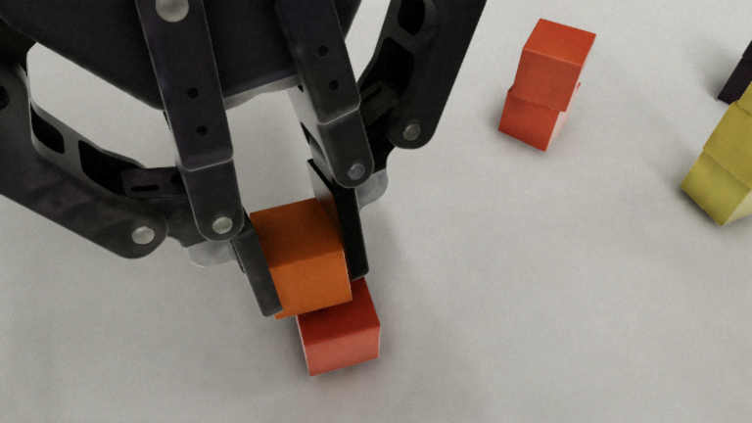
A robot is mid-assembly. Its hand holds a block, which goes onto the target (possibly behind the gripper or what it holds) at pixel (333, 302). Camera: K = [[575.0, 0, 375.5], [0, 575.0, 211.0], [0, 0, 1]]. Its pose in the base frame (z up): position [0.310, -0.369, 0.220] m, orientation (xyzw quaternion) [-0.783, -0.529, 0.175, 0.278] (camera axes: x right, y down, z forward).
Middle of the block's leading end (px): (307, 281)
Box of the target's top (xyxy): [287, 262, 381, 346]
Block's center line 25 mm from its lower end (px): (294, 231)
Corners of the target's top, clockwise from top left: (287, 279), (360, 262), (381, 325), (304, 346)
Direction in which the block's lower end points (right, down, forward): [0.08, 0.69, 0.72]
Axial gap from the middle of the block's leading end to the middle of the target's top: 3 mm
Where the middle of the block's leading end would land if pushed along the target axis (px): (308, 286)
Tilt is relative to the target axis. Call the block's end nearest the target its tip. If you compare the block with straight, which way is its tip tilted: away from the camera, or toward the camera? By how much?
Toward the camera, 6 degrees
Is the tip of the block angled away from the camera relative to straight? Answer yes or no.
no
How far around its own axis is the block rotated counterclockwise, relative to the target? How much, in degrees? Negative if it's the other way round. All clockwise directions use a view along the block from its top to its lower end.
-2
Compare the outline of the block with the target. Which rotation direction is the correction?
Counterclockwise
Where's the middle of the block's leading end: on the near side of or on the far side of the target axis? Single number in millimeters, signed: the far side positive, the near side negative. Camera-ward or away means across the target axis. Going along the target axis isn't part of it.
7
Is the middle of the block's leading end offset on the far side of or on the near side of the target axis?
Far side
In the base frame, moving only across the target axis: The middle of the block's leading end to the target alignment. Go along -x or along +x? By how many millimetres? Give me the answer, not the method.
+x, 9 mm
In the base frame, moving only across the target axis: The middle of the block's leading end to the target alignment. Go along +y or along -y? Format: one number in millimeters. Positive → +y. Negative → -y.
6
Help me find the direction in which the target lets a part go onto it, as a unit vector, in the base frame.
[0.00, 0.00, -1.00]
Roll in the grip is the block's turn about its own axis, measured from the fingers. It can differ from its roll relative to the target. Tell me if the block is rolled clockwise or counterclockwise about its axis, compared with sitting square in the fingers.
Clockwise
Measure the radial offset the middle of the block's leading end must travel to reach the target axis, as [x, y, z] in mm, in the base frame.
[9.1, 5.9, 0.0]
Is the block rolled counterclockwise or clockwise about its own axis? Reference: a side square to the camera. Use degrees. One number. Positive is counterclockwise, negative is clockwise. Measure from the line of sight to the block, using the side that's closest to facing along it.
-2
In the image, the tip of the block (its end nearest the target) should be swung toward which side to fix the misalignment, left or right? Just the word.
left
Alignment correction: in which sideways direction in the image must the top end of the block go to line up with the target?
Right
